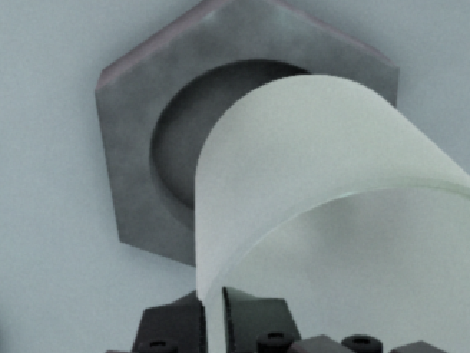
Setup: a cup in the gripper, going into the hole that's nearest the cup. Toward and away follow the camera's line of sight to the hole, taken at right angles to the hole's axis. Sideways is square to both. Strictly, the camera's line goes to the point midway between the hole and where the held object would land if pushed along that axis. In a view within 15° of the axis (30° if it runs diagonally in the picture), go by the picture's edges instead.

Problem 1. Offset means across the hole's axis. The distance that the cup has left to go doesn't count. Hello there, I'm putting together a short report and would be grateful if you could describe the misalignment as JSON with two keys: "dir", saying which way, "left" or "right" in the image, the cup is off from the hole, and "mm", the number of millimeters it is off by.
{"dir": "right", "mm": 15}
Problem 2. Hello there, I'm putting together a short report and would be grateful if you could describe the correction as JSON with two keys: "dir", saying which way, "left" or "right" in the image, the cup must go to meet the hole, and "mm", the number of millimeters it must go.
{"dir": "left", "mm": 15}
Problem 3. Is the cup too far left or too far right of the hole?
right
